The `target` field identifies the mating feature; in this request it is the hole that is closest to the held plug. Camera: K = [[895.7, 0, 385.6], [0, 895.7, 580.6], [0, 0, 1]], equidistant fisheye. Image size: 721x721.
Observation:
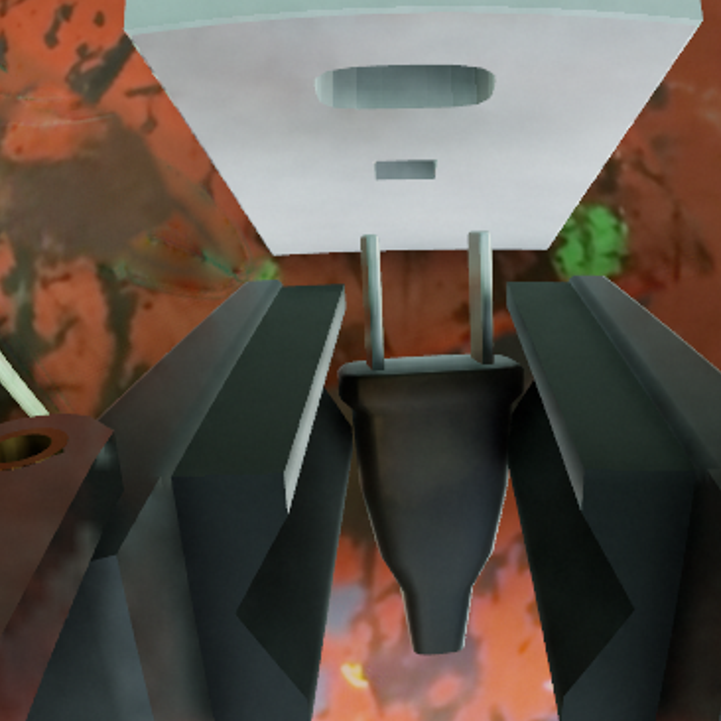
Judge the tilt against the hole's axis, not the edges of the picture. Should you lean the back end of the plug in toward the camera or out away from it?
toward
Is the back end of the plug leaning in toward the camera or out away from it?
away
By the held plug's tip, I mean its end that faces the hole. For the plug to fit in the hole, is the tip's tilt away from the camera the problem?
No
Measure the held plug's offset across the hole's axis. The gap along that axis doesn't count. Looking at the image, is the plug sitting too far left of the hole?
No
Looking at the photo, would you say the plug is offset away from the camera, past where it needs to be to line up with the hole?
No
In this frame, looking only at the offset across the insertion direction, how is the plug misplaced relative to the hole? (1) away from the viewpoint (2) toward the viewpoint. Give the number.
2
